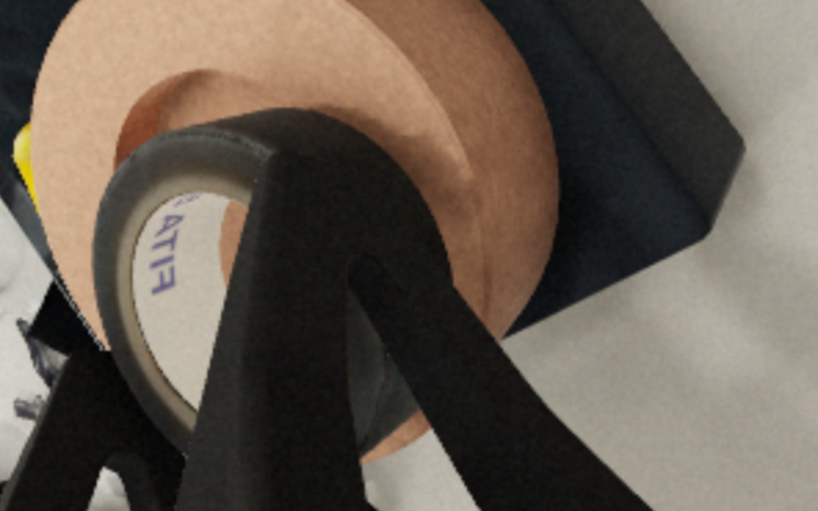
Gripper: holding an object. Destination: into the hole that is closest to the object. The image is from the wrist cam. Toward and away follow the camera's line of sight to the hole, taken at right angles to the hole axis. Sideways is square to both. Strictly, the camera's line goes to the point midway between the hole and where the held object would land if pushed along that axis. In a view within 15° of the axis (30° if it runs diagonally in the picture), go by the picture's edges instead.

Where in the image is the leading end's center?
(300, 283)

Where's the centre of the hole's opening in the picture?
(228, 225)

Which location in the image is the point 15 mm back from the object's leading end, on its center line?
(232, 319)

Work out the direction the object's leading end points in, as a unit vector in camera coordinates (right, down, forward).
[0.57, -0.17, 0.81]

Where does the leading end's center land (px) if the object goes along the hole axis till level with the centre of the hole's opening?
(336, 253)

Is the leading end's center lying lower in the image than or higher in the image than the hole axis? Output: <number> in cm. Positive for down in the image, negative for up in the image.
+1.36

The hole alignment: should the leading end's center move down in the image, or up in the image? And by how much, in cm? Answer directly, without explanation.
Up, 1.36 cm

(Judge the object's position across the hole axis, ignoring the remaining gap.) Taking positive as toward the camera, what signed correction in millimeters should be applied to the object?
-14.9 mm

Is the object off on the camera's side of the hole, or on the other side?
the camera's side

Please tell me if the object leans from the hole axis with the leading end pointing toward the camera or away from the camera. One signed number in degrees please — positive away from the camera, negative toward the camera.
0

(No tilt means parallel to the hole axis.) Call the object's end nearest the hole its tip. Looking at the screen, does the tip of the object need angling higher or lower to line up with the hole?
Higher

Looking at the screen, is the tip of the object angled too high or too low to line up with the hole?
Too low
